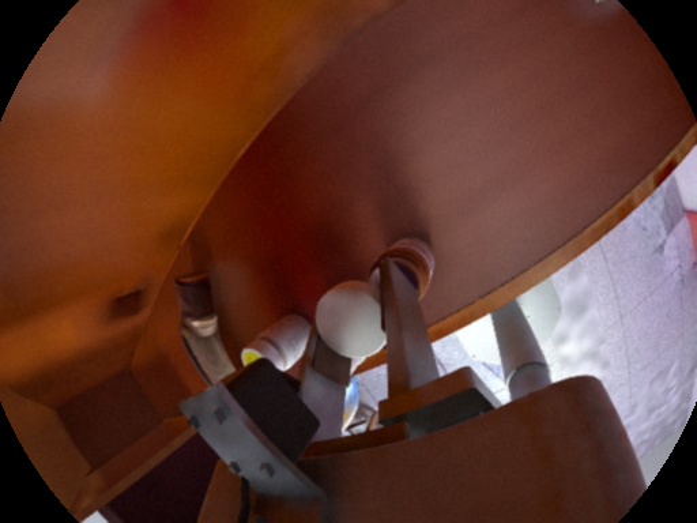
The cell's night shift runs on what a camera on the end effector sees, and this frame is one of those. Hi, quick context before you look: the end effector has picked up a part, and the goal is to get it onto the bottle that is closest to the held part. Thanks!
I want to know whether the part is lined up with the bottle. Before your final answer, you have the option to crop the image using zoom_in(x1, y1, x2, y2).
zoom_in(320, 240, 480, 400)
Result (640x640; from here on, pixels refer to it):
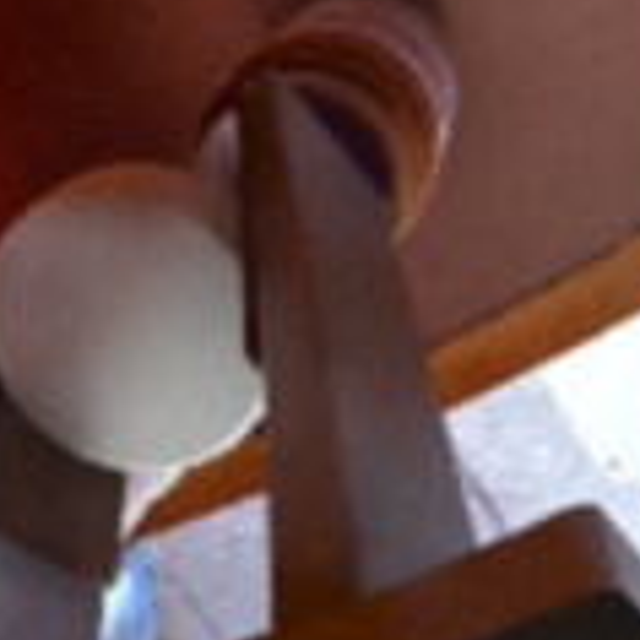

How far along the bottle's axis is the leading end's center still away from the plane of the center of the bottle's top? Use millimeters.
22.9 mm

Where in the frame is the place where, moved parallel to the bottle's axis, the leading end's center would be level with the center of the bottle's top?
(206,237)

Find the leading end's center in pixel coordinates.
(150,305)

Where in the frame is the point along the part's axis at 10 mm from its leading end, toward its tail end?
(122,337)

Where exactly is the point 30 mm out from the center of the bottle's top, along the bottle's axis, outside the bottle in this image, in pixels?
(228,282)

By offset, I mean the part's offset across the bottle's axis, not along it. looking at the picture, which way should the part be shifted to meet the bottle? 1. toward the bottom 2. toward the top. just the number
2

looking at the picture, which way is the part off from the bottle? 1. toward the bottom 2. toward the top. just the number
1

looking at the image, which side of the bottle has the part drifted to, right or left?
left

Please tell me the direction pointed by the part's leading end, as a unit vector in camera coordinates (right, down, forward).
[0.35, -0.19, 0.92]

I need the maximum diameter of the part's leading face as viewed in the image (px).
294

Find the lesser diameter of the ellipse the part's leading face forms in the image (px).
256

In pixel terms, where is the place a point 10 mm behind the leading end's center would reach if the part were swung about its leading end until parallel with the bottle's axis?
(119,340)

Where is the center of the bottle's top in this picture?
(289,194)

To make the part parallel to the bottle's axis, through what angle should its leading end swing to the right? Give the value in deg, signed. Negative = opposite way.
2

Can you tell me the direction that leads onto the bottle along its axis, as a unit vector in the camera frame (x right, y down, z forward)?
[0.38, -0.24, 0.89]

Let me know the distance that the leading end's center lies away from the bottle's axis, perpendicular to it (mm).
14.5
